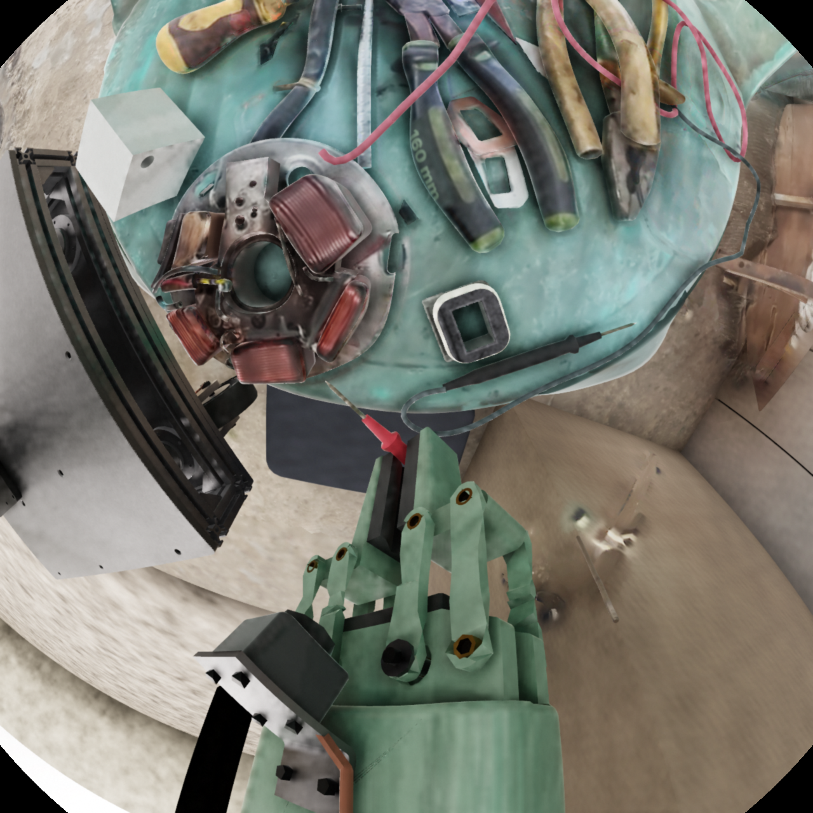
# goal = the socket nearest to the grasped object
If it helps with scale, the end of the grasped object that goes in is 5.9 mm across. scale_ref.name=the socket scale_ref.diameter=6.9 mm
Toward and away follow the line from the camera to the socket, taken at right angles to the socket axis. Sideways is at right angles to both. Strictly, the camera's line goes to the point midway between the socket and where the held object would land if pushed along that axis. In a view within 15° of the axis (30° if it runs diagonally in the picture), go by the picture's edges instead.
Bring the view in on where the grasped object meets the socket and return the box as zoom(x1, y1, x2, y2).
zoom(60, 20, 530, 490)
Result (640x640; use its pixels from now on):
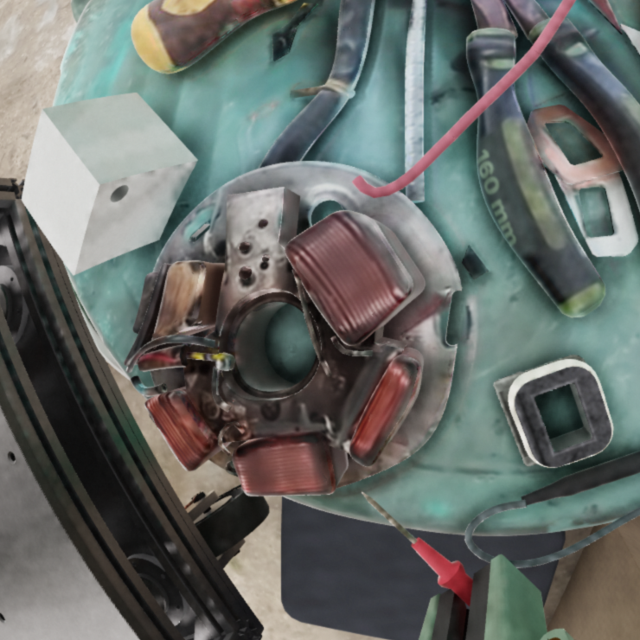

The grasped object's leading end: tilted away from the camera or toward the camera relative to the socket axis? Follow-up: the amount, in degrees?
0°

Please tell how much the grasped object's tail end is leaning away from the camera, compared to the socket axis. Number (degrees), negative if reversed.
0

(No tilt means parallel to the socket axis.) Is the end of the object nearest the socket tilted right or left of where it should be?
left

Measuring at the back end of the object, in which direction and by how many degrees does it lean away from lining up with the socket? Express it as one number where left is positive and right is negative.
-5°

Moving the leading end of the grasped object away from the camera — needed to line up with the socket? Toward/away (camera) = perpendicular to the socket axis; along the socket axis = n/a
No

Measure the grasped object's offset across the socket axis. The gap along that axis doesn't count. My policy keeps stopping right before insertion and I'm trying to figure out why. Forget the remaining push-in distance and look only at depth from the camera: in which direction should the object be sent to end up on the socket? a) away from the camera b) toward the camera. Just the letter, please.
b
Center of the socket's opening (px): (119, 193)
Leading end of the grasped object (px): (360, 490)
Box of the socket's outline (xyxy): [110, 185, 128, 202]
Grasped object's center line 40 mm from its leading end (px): (449, 573)
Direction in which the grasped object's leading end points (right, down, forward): [-0.67, -0.66, -0.35]
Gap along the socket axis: 126.5 mm
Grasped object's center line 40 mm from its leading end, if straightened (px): (443, 580)
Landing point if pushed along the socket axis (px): (119, 207)
